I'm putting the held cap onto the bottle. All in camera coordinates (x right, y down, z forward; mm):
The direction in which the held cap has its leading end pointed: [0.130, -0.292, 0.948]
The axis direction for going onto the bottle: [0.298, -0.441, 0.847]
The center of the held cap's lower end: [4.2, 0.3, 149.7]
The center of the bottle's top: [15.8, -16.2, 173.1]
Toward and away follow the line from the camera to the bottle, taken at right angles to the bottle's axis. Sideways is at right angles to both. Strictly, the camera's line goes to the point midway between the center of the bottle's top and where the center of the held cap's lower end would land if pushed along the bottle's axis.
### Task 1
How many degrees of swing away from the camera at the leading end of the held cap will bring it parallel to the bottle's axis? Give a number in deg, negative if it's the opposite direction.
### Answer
-14
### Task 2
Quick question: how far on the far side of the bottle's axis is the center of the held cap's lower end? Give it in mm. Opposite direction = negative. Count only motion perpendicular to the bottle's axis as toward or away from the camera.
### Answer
+5
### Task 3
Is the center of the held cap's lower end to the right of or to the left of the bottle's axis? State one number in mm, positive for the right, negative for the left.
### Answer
-1
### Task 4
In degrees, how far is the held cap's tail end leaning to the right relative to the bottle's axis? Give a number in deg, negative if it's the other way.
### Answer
+4
